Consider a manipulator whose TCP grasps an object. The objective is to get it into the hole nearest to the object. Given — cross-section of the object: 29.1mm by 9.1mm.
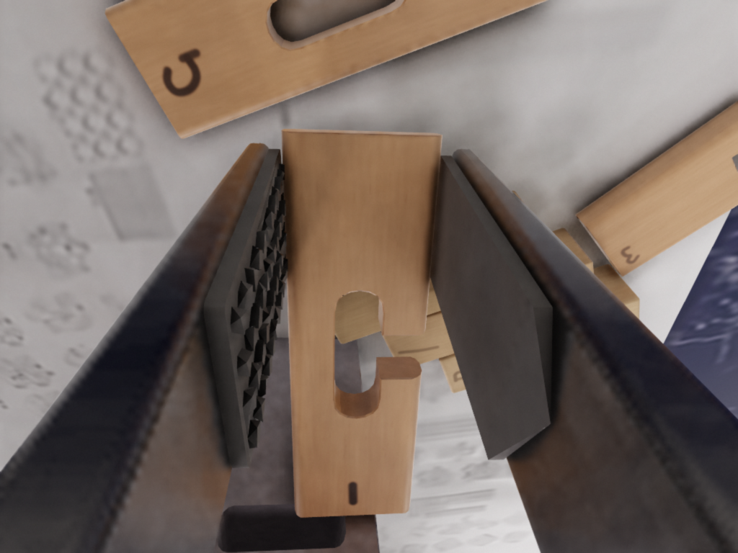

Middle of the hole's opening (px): (283, 526)
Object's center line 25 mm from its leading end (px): (354, 422)
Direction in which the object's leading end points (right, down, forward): [-0.03, 0.93, 0.36]
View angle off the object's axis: 42°
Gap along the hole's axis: 3.1 mm
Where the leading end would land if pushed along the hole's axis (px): (351, 507)
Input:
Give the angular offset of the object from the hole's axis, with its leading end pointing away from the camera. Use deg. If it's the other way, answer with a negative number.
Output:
-15
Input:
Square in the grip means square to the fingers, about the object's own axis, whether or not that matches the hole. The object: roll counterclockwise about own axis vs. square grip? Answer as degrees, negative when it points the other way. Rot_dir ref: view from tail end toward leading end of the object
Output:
1
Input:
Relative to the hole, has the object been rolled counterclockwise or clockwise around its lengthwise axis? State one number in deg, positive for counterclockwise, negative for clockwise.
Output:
-2
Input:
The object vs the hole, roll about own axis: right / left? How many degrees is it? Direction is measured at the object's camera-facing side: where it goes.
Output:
2° left
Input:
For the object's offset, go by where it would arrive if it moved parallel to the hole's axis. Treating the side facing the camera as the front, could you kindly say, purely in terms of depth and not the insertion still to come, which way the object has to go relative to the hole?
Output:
Toward the front
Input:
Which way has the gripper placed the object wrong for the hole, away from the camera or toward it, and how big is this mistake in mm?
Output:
Away from the camera, 6.7 mm.
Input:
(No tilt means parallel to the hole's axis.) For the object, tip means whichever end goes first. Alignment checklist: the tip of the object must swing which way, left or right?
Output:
left
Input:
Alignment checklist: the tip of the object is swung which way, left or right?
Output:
right
